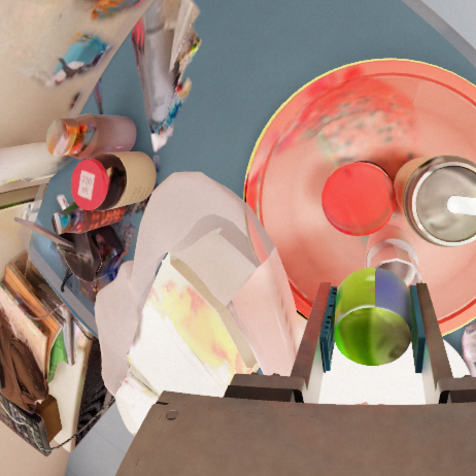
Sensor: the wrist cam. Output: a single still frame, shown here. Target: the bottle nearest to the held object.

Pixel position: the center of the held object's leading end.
[373, 299]
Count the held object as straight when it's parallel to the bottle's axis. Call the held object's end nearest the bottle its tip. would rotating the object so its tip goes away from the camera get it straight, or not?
yes
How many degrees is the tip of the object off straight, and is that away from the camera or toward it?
11.7°, toward the camera
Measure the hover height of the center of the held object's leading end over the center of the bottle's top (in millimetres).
22 mm
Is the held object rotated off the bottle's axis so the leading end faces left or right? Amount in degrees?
Right, 0.8 degrees
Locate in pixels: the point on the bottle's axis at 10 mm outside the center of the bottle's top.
[395, 291]
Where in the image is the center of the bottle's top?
[394, 286]
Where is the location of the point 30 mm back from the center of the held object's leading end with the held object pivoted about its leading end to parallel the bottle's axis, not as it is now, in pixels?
[372, 322]
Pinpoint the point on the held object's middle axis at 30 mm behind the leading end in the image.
[372, 333]
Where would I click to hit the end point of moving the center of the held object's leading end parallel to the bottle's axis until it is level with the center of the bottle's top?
[373, 285]
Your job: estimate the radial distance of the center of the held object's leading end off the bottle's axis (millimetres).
13 mm
